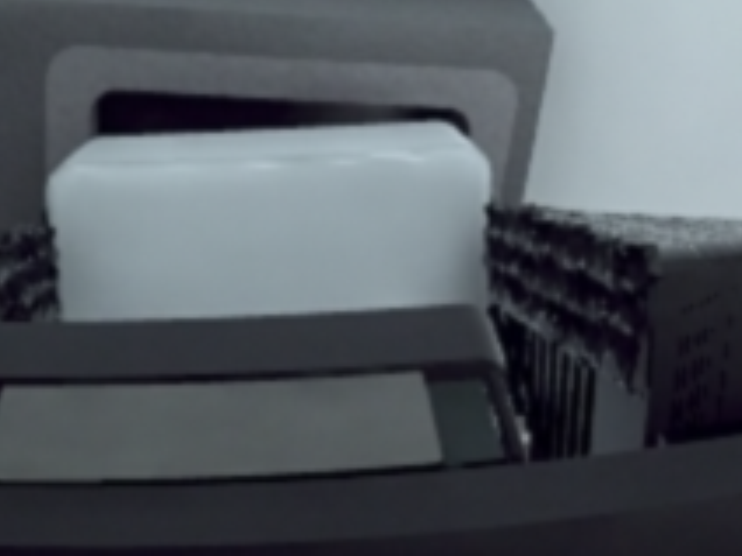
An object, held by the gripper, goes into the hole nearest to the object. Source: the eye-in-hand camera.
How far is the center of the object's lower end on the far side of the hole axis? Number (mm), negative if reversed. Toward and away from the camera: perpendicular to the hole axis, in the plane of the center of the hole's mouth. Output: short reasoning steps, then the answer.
Leading end at (279, 318), hole at (269, 262)
Gap along the axis ≈ 14.5 mm
Pushed straight in, it lands at (274, 267)
Its miss has a component of 5.0 px farther from the camera
Scale that way ≈ 5.0 px/mm
Offset = 5.0 / 5.0 = 1.0 mm
Answer: 1.0
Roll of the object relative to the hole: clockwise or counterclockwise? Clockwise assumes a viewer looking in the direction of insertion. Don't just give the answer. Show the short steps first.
Across its leading end, its midline runs from (89, 324) to (469, 306)
Matched to the hole, that would run from (88, 301) to (468, 329)
So it's rolled about 7° counterclockwise
Answer: Counterclockwise
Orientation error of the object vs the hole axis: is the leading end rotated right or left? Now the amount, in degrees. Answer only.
2 deg right
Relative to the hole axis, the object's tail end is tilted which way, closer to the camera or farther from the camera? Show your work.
Leading end at (279, 318)
10 mm back along its center line: (278, 338)
If it were straight, that would be at (283, 357)
The difference has a component of 17.3 px closer to the camera
At about 5.32 px/mm, that's 17.3 / 5.32 = 3.3 mm
Its tail end leans asin(3.3 / 10) = 19° that way, so its leading end points farther from the camera
Answer: Closer
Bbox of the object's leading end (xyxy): [73, 119, 473, 494]
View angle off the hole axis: 33 deg
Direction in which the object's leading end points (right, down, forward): [-0.05, -0.02, 1.00]
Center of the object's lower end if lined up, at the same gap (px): (274, 313)
